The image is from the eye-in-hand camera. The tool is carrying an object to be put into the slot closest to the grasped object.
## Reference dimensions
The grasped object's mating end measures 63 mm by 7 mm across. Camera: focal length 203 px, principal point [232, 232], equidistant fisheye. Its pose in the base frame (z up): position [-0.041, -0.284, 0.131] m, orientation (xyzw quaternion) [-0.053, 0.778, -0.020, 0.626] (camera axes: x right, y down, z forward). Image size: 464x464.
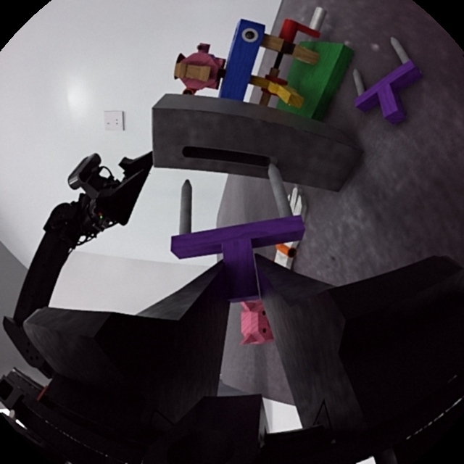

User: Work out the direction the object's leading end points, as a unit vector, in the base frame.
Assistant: [0.54, -0.84, 0.07]
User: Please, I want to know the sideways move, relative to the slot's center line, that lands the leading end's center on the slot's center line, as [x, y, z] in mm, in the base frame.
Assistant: [-0.6, -0.5, 0.0]
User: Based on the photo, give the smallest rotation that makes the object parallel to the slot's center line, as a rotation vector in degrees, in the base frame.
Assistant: [3, 3, 8]
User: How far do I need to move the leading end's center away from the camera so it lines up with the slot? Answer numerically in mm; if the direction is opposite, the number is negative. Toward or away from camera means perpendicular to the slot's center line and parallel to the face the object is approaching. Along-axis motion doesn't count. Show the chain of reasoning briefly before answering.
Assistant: Leading end at [228, 171], slot at [227, 156]
Gap along the axis ≈ 19.2 mm
Pushed straight in, it lands at [227, 156]
Its miss has a component of 0.8 px farther from the camera
Scale that way ≈ 1.17 px/mm
Offset = 0.8 / 1.17 = 0.7 mm
Answer: -0.7
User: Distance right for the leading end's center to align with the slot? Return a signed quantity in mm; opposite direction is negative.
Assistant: 0.2
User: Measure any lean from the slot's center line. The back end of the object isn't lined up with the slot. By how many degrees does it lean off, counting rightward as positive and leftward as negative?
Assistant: +2°
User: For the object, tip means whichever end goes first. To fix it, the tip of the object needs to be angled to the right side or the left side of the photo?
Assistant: It needs to be angled to the right side.
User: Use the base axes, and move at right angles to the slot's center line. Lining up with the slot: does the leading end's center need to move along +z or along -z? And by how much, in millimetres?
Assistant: 0.0 mm
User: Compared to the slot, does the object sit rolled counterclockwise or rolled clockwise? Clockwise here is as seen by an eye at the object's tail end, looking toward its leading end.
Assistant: Counterclockwise
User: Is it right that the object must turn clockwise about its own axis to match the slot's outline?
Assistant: Yes
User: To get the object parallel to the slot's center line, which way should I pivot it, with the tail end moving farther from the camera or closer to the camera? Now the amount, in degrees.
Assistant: 9° closer
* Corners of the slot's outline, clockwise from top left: [182, 145], [272, 157], [268, 167], [181, 157]
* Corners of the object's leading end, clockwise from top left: [184, 179], [273, 162], [273, 166], [185, 182]
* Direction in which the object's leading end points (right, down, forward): [-0.10, -0.87, 0.48]
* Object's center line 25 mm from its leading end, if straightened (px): [230, 197]
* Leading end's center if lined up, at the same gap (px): [228, 170]
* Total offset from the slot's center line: 0.8 mm
